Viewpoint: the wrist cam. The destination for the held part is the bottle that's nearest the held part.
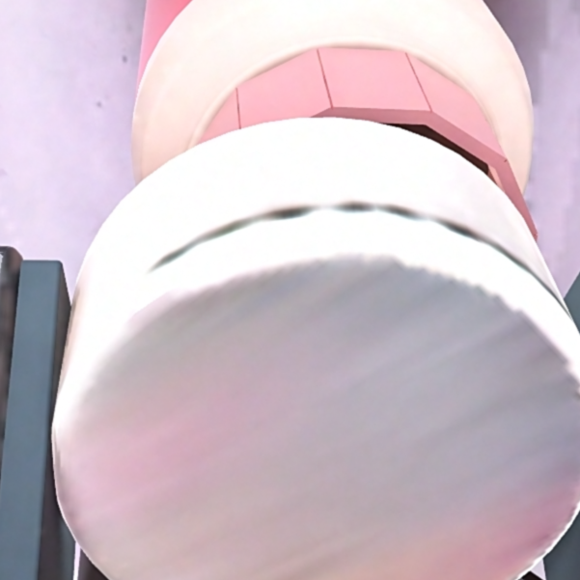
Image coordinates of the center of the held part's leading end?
[308, 325]
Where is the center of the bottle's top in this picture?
[361, 269]
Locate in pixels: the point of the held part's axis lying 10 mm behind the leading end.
[318, 399]
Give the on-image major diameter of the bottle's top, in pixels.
353
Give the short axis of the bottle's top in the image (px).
295
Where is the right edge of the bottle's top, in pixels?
[536, 234]
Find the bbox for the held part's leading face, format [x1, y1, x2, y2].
[73, 111, 541, 493]
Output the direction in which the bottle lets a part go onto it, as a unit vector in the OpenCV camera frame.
[-0.05, -0.55, 0.83]
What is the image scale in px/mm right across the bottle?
10.1
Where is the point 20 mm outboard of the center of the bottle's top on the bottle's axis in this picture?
[391, 394]
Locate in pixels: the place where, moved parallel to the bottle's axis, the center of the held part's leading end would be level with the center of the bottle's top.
[296, 247]
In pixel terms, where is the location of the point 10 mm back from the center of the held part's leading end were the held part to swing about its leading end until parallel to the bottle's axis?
[319, 396]
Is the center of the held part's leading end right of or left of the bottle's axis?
Left
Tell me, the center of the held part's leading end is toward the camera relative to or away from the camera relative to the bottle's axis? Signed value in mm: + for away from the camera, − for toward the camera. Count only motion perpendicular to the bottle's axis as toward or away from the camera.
-3.9
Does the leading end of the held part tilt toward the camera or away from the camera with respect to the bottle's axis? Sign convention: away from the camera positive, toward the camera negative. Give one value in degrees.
-1
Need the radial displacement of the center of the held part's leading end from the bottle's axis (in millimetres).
7.0
